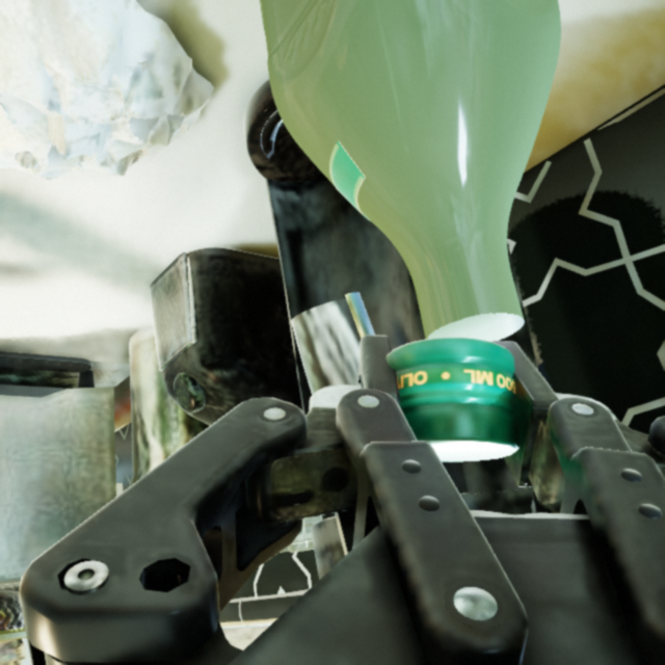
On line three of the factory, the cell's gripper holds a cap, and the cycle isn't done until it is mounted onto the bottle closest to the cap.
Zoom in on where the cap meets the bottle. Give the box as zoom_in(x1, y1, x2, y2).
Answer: zoom_in(300, 180, 630, 510)
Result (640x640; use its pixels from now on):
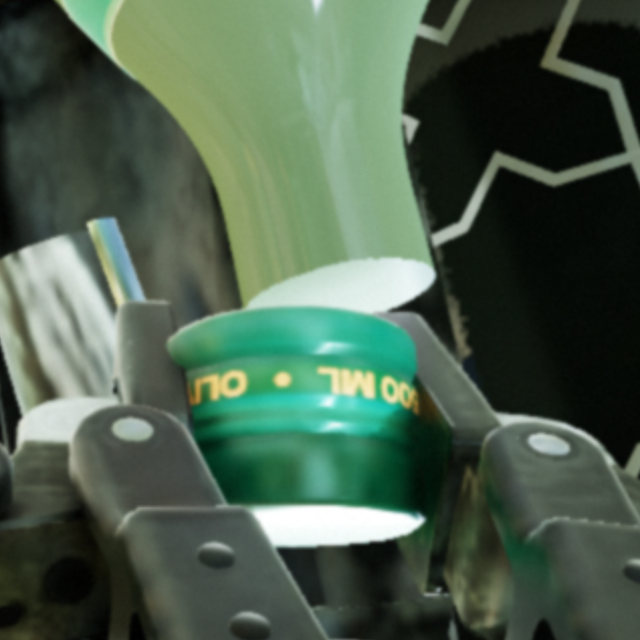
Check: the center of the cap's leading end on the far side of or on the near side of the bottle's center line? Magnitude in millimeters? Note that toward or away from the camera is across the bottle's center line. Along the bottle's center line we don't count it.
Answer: 8.0 mm to the near side
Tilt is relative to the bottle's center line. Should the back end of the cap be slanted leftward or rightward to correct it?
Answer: It should be slanted rightward.
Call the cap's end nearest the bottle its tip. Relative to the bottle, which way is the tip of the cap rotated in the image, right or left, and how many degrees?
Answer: Right, 9.5 degrees
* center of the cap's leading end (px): (286, 343)
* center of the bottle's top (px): (338, 296)
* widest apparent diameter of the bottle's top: 196 px
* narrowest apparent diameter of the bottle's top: 58 px
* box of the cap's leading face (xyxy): [163, 301, 414, 378]
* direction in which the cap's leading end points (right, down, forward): [0.03, -0.94, 0.35]
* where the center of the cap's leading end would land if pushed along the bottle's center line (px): (275, 290)
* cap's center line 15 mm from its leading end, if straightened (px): (311, 459)
